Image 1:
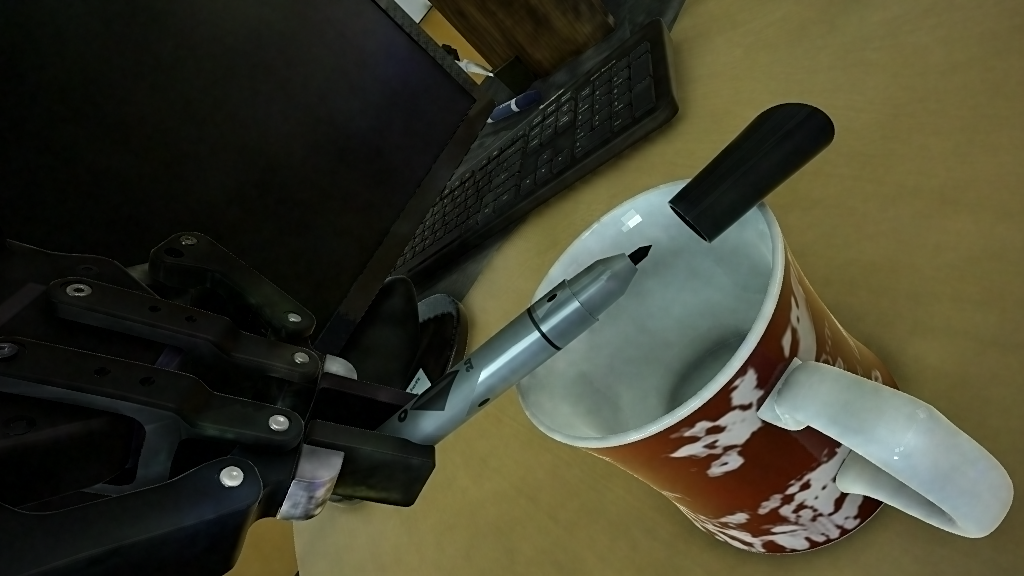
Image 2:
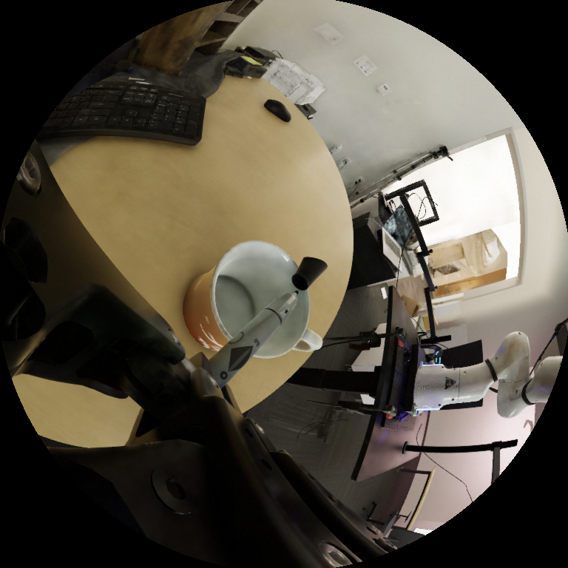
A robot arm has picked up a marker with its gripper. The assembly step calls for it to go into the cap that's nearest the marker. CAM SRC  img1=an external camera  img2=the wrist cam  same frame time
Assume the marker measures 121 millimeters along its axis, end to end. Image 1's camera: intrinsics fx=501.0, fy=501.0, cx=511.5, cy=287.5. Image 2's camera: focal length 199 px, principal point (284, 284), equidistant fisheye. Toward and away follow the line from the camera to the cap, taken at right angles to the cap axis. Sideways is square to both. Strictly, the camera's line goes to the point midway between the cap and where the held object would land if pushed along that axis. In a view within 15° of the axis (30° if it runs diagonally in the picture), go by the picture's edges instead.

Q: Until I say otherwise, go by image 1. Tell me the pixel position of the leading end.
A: (652, 244)
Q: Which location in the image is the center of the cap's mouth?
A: (688, 223)
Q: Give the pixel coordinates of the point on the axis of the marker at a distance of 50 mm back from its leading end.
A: (511, 354)
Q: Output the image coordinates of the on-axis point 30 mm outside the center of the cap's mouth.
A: (607, 298)
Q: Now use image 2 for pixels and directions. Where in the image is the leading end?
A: (298, 290)
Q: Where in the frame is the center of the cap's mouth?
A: (299, 282)
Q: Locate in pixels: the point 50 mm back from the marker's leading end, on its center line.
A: (259, 330)
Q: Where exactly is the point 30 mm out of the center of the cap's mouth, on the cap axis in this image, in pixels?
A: (278, 303)
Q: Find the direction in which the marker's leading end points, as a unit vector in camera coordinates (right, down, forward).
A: [0.52, -0.46, 0.72]
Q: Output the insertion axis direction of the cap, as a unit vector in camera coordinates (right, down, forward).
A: [0.56, -0.51, 0.65]
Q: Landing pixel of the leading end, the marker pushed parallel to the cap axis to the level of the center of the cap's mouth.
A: (305, 283)
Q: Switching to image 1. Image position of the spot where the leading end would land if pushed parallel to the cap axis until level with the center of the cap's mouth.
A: (683, 215)
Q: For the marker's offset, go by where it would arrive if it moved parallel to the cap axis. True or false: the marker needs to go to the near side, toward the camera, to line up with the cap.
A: False
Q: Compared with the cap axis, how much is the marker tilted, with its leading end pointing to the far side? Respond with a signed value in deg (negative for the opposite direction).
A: 1
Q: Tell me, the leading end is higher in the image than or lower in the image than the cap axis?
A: Higher
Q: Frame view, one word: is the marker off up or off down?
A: up
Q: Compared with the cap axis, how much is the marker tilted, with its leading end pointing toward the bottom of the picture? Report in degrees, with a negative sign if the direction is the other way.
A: 5
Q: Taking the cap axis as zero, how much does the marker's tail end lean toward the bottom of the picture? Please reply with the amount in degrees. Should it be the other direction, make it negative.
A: -5
